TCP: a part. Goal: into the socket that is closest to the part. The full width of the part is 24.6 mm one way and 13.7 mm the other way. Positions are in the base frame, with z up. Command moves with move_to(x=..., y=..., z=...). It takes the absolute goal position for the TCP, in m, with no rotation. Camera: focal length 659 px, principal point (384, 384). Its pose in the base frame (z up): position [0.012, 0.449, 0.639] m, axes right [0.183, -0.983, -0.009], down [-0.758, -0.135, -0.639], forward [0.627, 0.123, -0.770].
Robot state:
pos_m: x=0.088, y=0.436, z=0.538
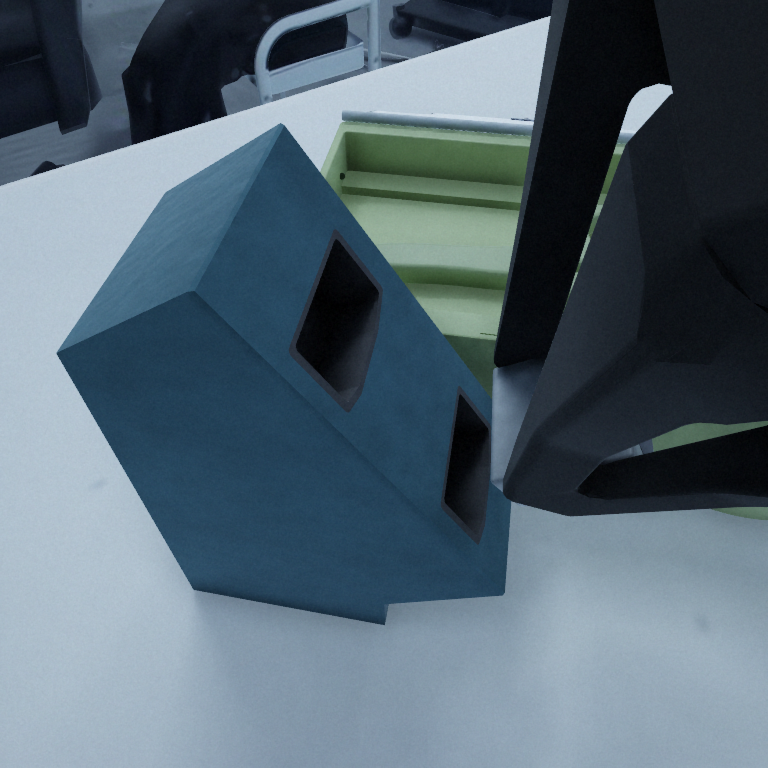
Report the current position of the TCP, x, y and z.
x=0.088, y=0.436, z=0.538
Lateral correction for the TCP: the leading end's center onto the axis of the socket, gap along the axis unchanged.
move_to(x=0.084, y=0.435, z=0.537)
